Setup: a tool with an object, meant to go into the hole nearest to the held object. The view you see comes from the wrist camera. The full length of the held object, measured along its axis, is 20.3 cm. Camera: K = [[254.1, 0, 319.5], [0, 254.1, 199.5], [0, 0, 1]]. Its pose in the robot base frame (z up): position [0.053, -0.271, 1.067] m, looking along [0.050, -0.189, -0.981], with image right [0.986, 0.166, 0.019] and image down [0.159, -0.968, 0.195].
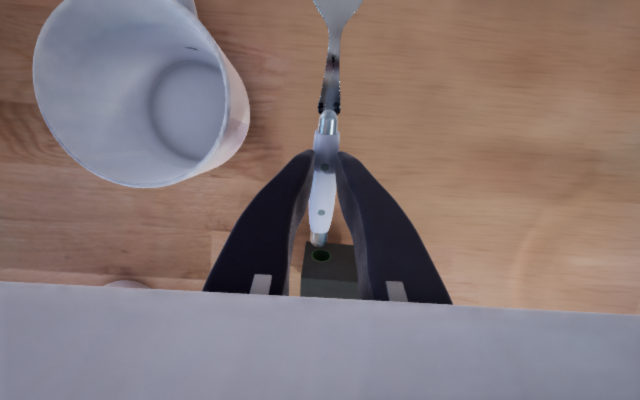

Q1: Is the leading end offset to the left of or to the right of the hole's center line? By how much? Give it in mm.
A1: 3.0 mm left
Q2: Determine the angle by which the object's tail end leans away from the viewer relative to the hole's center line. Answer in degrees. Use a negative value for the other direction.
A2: -1
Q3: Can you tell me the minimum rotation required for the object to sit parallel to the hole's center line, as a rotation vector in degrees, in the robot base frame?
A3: [-1, 0, 0]
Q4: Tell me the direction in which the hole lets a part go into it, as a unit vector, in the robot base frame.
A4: [0.10, -0.90, -0.43]
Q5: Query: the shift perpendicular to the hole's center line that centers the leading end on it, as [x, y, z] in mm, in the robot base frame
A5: [3.0, 0.2, 0.2]
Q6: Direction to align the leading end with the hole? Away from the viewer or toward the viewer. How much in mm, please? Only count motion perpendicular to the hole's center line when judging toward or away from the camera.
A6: 0.1 mm toward
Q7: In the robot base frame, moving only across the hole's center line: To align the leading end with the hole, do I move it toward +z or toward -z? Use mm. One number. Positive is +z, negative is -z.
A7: 0.2
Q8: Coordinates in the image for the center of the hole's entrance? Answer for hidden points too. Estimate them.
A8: (321, 255)
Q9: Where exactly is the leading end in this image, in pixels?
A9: (318, 245)
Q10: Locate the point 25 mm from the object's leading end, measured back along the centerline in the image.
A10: (320, 221)
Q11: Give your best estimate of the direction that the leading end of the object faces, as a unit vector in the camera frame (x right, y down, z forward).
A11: [-0.06, 0.79, 0.60]
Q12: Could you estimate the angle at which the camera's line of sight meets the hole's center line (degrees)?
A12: 41
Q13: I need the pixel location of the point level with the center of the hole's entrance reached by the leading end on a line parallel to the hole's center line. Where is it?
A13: (317, 255)
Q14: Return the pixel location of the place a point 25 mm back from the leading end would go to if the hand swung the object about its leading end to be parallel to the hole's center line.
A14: (320, 220)
